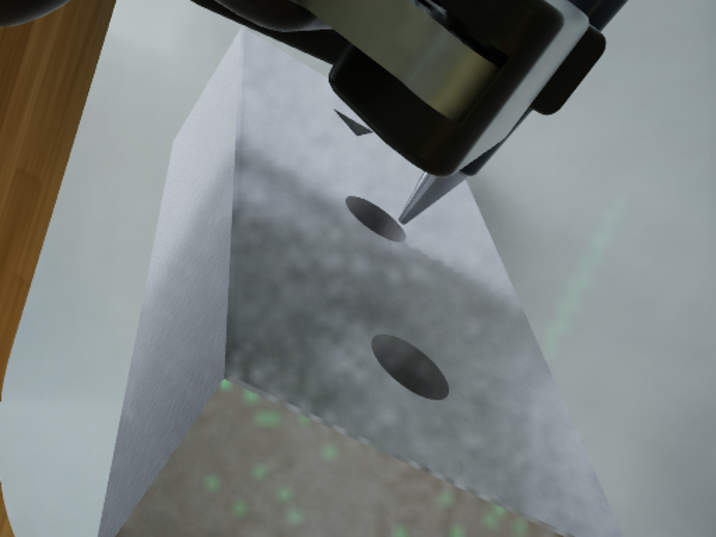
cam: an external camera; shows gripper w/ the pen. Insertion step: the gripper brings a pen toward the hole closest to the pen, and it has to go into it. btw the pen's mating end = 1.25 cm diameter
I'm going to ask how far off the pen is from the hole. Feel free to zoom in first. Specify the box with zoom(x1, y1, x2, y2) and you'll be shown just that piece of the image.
zoom(320, 170, 470, 320)
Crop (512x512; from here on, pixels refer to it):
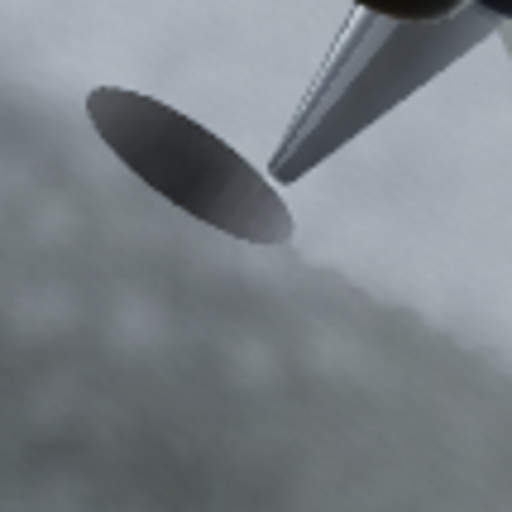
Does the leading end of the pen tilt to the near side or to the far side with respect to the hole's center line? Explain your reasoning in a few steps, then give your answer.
If it were straight, the pen would be seen about 72° from end-on
It's seen about 78° from end-on
Its tail end leans 78 - 72 = 6° to the far side, so its leading end points to the near side
Final answer: near side
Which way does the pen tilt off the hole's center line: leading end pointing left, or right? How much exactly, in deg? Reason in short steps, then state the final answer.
Leading end at [275, 179]
10 mm back along its center line: [366, 73]
If it were straight, that would be at [355, 69]
The difference has a component of 11.9 px right
At about 14.23 px/mm, that's 11.9 / 14.23 = 0.8 mm
Its tail end leans asin(0.8 / 10) = 5° that way, so its leading end points left
Final answer: left, 5 degrees
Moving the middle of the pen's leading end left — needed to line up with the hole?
yes
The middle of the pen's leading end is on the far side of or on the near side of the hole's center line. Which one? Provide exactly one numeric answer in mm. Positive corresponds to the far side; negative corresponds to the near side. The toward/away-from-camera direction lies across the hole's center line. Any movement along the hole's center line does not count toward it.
-4.0
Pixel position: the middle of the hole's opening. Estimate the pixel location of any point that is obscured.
[191, 165]
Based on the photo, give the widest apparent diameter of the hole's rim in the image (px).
249 px
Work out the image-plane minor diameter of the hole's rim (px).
80 px
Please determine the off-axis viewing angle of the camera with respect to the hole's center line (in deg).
72 degrees
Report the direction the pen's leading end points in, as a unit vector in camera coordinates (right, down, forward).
[-0.63, 0.73, 0.27]
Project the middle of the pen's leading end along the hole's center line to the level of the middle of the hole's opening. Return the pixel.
[242, 224]
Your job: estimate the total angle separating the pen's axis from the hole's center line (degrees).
8 degrees
